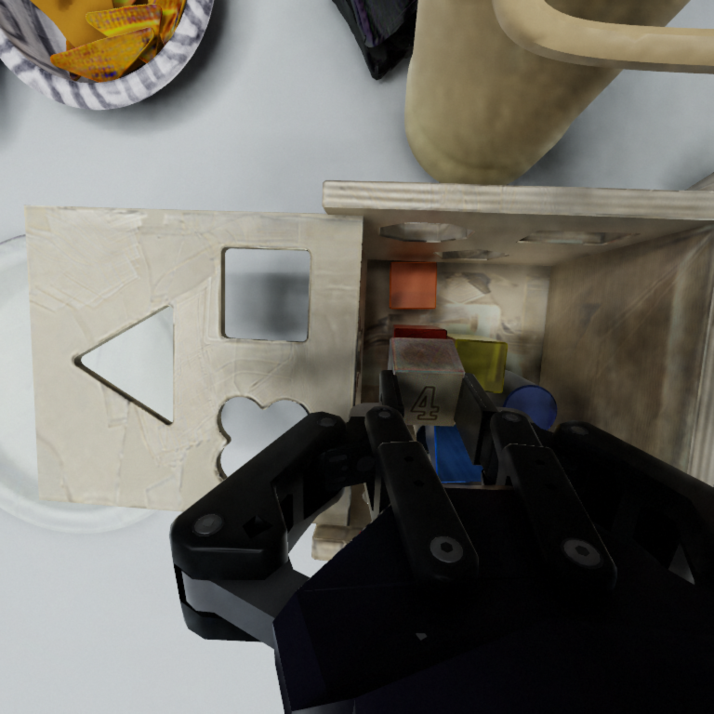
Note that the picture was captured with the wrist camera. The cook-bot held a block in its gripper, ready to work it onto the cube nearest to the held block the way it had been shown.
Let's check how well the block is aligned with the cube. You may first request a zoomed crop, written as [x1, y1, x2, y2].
[340, 280, 480, 420]
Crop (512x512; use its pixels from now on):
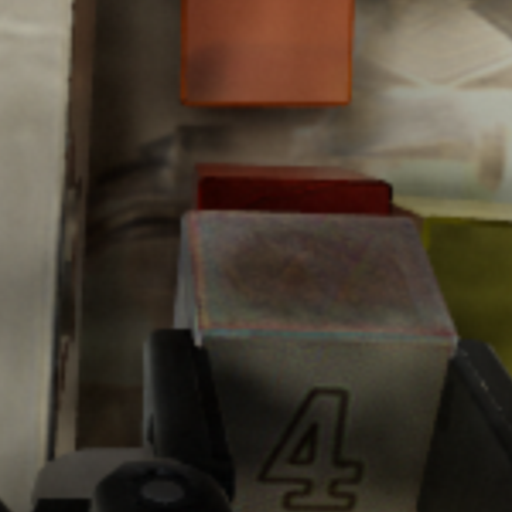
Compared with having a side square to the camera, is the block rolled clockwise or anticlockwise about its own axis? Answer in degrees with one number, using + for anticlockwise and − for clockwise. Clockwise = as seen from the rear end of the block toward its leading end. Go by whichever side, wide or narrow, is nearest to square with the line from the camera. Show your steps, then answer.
Across its leading end, its midline runs from (174, 303) to (397, 309)
Square to the camera, that would run from (177, 329) to (397, 283)
So it's rolled about 16° clockwise
=> -16
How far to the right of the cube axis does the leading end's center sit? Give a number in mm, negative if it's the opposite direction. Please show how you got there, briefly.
Leading end at (286, 306), cube at (291, 274)
Gap along the axis ≈ 26.6 mm
Pushed straight on, it lands at (272, 282)
Its miss has a component of 18.9 px to the left
Scale that way ≈ 6.76 px/mm
Offset = 18.9 / 6.76 = 2.8 mm
=> -2.8
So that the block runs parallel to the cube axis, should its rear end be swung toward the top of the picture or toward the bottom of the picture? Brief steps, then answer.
Leading end at (286, 306)
20 mm back along its center line: (306, 398)
If it were straight, that would be at (299, 329)
The difference has a component of 72.0 px toward the bottom of the picture
At about 8.26 px/mm, that's 72.0 / 8.26 = 8.7 mm
Its rear end leans asin(8.7 / 20) = 26° that way, so its leading end points toward the top of the picture
=> up
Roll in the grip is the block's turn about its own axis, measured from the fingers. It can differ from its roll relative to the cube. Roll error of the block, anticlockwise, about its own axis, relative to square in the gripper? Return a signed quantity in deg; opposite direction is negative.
0
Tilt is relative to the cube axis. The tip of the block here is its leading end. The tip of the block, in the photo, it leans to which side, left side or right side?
left
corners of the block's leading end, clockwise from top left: (182, 207), (414, 213), (380, 398), (167, 392)
